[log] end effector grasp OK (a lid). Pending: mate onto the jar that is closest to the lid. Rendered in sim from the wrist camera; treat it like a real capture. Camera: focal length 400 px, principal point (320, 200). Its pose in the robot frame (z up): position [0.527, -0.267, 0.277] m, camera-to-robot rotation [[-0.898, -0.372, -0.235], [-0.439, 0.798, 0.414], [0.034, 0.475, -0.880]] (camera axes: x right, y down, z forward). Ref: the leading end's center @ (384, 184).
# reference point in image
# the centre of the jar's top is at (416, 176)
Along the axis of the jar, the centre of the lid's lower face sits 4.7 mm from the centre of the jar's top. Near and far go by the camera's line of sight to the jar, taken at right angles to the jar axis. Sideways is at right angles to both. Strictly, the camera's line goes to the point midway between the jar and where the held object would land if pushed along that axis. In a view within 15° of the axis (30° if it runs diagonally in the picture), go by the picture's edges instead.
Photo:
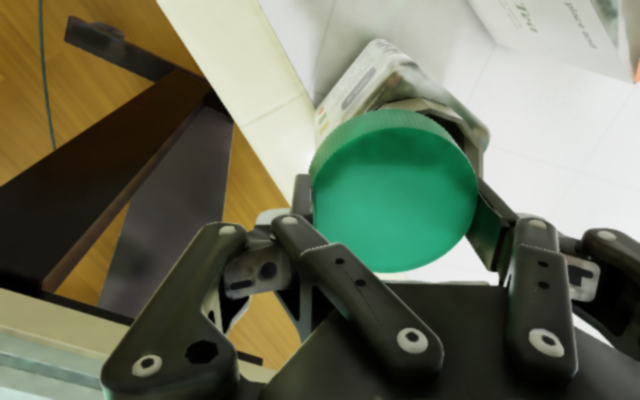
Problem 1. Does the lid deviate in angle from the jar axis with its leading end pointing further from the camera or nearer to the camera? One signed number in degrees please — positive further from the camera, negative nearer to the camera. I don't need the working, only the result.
-1.0
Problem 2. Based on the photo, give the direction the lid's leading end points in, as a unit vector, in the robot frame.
[0.00, -0.02, -1.00]
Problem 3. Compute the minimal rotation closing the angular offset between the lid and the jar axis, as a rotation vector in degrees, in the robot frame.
[1, 0, 0]
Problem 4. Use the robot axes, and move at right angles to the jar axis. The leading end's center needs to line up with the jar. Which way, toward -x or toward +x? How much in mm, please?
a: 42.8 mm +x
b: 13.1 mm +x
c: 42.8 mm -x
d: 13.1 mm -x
d
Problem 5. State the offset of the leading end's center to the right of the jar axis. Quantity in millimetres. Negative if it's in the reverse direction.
-13.9
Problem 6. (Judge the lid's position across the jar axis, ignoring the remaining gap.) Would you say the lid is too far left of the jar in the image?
Yes
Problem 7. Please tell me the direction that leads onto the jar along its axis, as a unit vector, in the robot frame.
[0.00, 0.00, -1.00]
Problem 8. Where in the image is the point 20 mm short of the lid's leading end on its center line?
(392, 207)
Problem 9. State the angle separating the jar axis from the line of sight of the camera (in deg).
29.2°
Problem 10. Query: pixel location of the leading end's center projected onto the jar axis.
(419, 180)
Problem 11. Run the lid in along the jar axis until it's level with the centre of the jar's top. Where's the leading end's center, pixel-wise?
(382, 179)
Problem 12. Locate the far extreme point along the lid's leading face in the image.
(412, 239)
